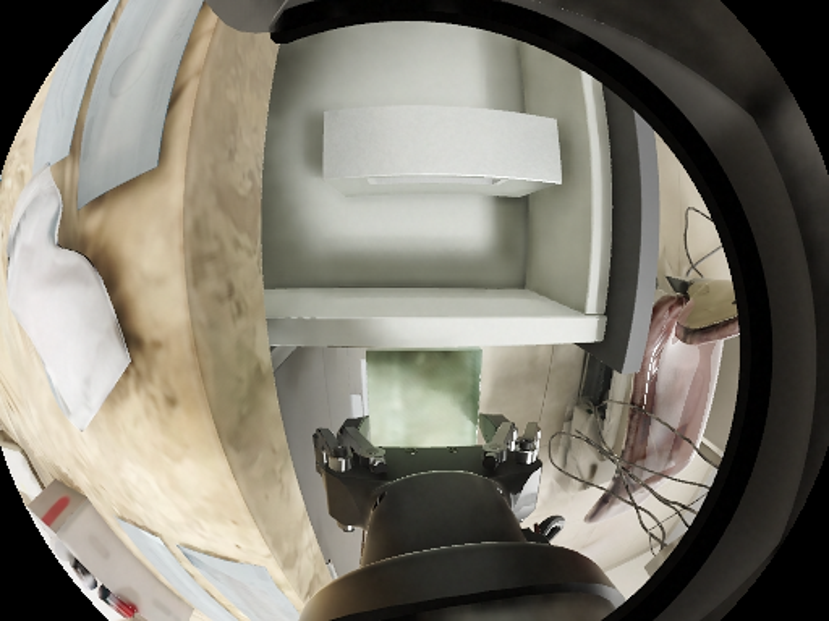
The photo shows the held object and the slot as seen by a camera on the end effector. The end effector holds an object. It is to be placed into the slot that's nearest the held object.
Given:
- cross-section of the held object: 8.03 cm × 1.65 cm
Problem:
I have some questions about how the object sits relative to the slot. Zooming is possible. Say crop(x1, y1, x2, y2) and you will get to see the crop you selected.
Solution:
crop(110, 100, 540, 530)
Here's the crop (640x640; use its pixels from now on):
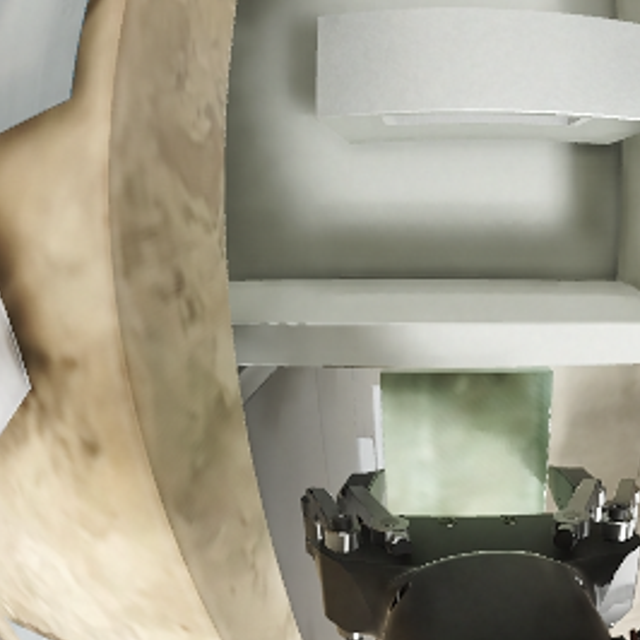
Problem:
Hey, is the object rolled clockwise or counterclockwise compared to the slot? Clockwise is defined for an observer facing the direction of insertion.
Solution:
Counterclockwise
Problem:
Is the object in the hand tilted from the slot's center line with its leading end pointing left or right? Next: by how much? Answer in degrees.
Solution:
Right, 1 degree
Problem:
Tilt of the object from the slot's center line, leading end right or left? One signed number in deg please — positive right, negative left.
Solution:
+1
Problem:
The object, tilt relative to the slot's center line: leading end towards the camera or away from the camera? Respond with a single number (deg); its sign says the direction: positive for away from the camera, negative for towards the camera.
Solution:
+7
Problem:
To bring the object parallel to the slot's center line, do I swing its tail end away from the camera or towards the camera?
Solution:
Away
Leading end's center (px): (466, 367)
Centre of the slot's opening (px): (486, 118)
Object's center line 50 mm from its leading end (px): (466, 463)
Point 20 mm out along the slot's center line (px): (487, 162)
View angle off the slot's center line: 78 degrees
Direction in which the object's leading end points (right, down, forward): [-0.01, -0.99, -0.11]
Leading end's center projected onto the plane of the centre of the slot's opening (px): (461, 119)
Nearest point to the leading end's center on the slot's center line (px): (489, 367)
